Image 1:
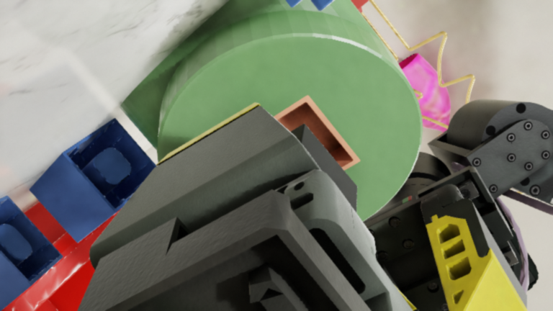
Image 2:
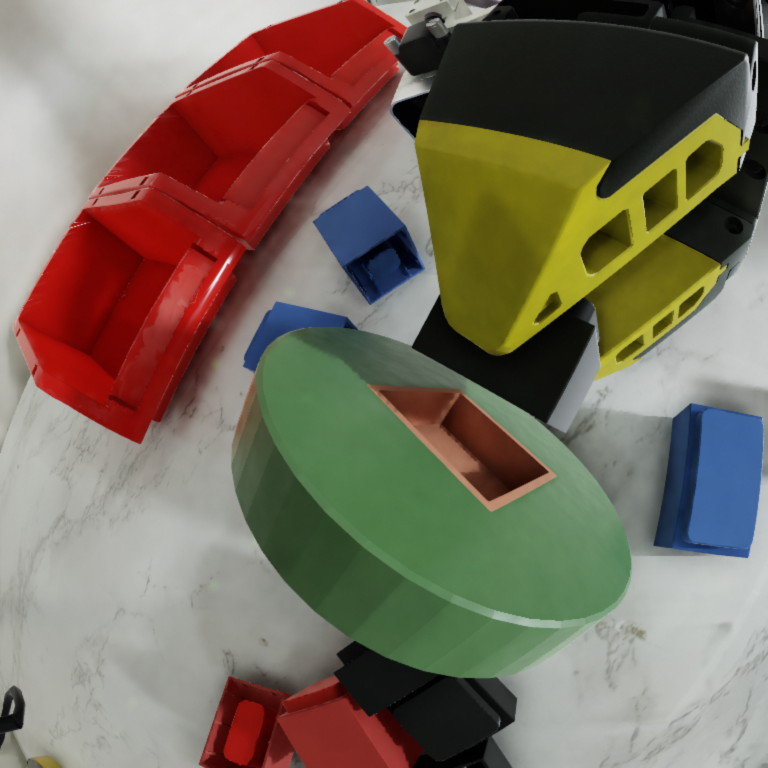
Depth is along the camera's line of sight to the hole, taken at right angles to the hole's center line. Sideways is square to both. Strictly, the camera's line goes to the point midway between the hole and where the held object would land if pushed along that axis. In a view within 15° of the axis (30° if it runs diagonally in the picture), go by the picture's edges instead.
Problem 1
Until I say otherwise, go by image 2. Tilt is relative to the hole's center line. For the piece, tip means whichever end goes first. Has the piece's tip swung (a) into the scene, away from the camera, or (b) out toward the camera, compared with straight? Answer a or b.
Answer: b
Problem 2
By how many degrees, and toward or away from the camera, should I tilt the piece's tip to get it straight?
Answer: 14 degrees, away from the camera.
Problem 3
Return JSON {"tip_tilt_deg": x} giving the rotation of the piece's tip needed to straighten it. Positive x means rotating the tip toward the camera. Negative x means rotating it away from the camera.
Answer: {"tip_tilt_deg": -14}
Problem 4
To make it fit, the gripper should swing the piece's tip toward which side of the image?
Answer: Left
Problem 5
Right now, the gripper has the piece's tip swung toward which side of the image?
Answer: Right
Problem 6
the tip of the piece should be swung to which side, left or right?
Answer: left
